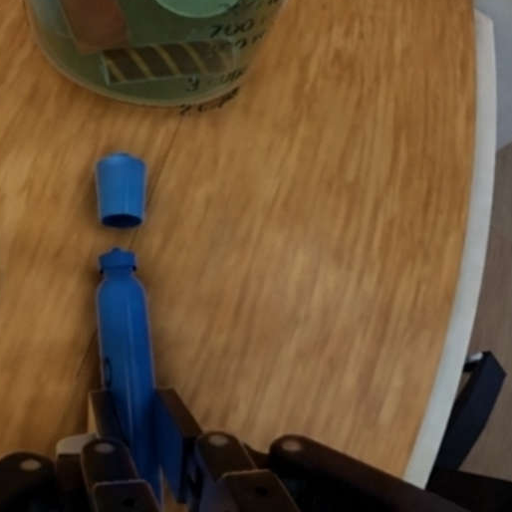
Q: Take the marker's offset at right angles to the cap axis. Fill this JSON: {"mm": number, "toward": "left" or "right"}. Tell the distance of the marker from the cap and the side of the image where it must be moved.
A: {"mm": 2, "toward": "right"}
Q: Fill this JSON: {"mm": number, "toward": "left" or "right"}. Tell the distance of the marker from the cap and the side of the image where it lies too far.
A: {"mm": 2, "toward": "left"}
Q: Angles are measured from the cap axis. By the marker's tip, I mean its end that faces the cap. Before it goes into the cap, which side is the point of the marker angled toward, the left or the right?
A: It's angled toward the left.
